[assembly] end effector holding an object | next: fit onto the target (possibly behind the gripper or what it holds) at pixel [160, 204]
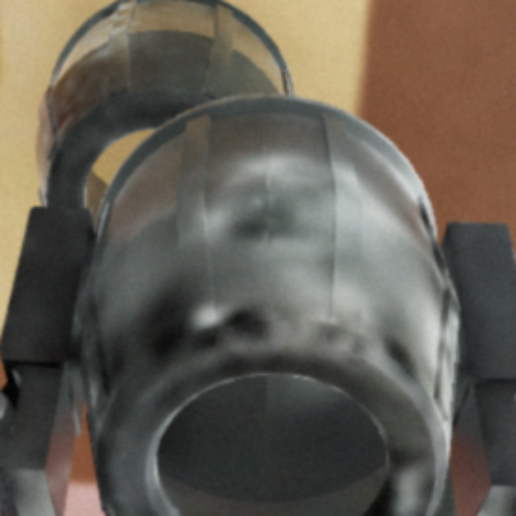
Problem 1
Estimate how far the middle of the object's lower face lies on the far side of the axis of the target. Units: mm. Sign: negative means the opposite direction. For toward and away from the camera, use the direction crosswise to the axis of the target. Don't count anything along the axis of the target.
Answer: 1.3
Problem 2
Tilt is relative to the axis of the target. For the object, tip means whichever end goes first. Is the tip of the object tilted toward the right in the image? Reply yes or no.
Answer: yes
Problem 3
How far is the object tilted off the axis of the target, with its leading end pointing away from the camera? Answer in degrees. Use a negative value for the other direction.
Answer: -3
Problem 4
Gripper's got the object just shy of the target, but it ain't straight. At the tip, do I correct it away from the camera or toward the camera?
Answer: Away
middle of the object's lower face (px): (264, 251)
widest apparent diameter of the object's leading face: 339 px
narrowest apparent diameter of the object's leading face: 298 px
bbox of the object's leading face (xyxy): [95, 92, 434, 391]
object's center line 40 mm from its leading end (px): (270, 439)
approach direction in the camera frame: [-0.02, -0.34, 0.94]
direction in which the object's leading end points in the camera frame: [0.01, -0.38, 0.92]
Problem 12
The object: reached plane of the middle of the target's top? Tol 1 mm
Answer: no
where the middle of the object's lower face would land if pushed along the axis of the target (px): (260, 212)
